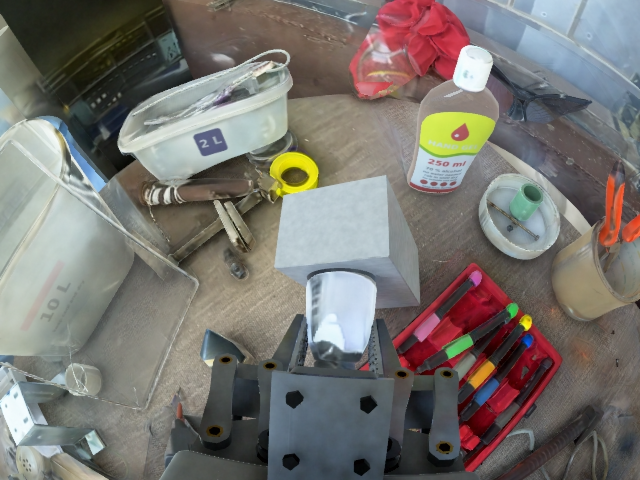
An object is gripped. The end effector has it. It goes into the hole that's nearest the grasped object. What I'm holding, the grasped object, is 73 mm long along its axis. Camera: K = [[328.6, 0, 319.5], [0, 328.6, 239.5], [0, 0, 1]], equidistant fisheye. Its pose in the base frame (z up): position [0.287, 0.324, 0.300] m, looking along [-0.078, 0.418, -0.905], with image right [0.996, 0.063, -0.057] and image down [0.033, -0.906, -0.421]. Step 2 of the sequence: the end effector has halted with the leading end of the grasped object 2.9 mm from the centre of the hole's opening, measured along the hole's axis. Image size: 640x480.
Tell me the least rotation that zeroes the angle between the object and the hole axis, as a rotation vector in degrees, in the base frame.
[1, 0, 0]

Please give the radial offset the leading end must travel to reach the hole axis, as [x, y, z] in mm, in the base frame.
[-0.2, 0.0, -4.4]

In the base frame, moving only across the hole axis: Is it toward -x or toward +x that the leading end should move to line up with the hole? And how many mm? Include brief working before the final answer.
Move to the right ≈ -0.2 mm, along [1.00, 0.00, -0.01]
Move away from the viewer ≈ 4.4 mm, along [-0.01, 0.00, -1.00]
x: -0.2 × 1.0 + 4.4 × -0.01 = -0.2 mm
Answer: 0.2 mm -x

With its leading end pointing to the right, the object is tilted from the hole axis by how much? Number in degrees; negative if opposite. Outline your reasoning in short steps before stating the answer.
Leading end at (341, 281)
50 mm back along its center line: (337, 362)
If it were straight, that would be at (337, 362)
The difference has a component of 0.3 px to the right
At about 1.72 px/mm, that's 0.3 / 1.72 = 0.2 mm
Its rear end leans asin(0.2 / 50) = 0° that way
Answer: 0

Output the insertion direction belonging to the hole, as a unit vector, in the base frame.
[0.00, 1.00, 0.00]

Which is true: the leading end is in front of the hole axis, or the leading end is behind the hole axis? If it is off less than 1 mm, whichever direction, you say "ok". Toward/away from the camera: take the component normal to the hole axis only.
in front

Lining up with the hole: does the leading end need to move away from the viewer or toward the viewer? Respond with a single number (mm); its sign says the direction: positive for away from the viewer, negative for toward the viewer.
4.4

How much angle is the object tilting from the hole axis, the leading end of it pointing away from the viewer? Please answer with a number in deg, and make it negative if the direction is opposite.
1

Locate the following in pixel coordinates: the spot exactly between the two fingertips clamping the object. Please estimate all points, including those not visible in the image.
(338, 335)

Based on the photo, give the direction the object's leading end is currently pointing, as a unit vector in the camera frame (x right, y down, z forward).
[0.06, -0.90, 0.43]

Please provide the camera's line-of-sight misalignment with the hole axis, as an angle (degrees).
72

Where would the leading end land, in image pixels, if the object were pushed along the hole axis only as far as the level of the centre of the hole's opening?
(341, 276)
